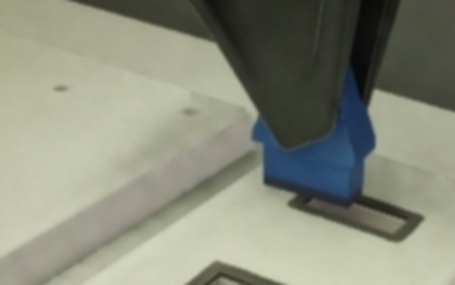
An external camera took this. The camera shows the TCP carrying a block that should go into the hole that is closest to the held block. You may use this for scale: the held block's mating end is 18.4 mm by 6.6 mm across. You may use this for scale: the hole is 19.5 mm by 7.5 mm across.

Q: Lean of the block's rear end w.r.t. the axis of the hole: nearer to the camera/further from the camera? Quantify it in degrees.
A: 0°

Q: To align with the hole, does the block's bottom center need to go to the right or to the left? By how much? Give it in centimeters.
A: 0.87 cm right

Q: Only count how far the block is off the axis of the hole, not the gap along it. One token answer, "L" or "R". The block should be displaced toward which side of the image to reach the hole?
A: R

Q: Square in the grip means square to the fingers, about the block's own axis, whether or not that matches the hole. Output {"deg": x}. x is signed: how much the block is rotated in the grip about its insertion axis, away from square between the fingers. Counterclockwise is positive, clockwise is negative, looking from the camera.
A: {"deg": 7}

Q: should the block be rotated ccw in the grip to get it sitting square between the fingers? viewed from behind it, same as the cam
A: no

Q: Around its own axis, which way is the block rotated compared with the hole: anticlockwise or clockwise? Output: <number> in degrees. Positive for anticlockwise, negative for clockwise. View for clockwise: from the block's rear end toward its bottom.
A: 3

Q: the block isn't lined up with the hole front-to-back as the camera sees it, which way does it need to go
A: forward, toward the camera

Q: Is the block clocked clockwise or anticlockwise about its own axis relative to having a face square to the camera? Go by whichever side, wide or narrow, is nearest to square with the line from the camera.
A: Clockwise

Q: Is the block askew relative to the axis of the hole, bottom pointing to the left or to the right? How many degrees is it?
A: 1° right
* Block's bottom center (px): [312, 189]
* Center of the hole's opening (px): [356, 210]
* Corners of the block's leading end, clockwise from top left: [262, 184], [279, 171], [362, 194], [347, 208]
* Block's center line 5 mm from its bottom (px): [313, 166]
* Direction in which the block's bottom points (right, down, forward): [-0.08, 0.82, 0.57]
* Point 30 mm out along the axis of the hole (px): [370, 58]

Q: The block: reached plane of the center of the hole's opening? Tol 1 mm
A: Yes
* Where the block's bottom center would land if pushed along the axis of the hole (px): [312, 193]
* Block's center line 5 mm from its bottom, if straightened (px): [314, 166]
